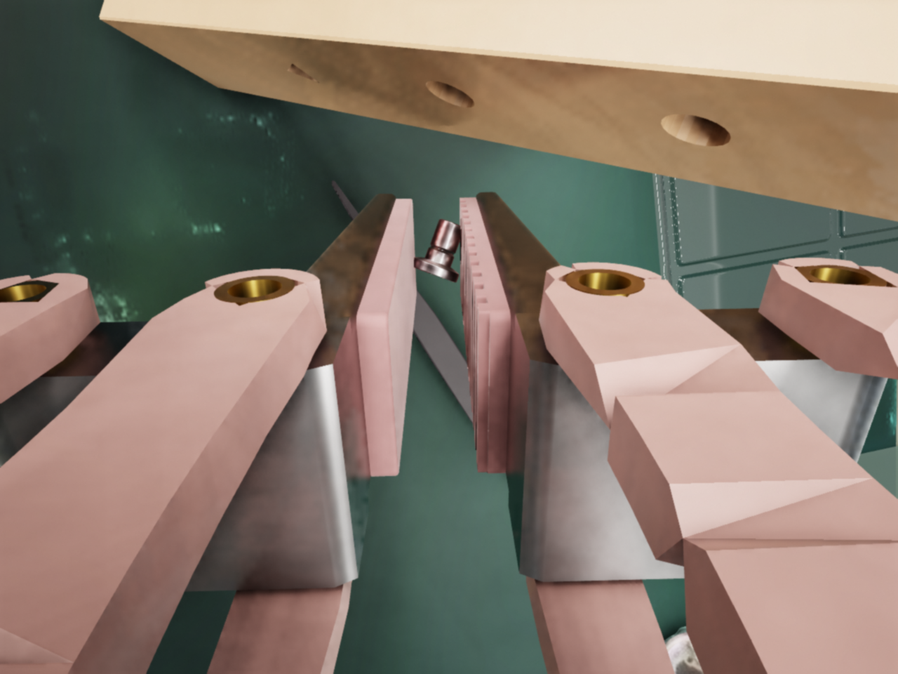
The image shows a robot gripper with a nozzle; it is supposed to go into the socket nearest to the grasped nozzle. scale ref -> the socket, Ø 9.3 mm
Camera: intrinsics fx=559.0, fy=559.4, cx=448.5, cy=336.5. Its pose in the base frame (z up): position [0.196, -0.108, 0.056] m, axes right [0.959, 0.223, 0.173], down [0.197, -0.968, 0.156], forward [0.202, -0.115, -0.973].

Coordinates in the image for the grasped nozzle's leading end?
(452, 223)

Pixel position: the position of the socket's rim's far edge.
(448, 102)

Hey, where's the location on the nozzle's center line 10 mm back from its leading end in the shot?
(433, 273)

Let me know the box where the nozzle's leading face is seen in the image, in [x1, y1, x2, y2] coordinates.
[439, 218, 464, 228]

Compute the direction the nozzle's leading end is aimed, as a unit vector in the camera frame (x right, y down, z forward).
[0.35, -0.93, -0.11]

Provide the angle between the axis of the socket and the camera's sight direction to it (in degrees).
73.0°

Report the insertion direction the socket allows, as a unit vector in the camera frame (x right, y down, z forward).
[0.37, -0.93, -0.08]

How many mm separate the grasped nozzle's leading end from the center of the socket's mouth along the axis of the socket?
20.7 mm

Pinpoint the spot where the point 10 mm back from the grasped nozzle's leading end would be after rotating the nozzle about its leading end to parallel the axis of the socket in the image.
(432, 272)

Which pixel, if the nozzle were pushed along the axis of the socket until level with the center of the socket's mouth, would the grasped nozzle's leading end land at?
(493, 117)

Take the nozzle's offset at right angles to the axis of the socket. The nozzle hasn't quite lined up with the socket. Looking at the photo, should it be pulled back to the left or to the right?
It should be pulled back to the left.

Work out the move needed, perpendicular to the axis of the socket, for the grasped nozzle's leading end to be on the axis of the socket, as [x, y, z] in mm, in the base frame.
[-8.9, 1.4, 1.5]

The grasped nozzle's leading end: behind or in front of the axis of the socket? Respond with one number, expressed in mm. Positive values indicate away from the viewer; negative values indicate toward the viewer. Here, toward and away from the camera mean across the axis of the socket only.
+2.5

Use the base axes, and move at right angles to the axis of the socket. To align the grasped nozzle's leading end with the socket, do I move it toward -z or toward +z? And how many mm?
+z, 1.5 mm

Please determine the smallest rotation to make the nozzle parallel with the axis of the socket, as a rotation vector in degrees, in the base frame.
[-1, 0, -1]
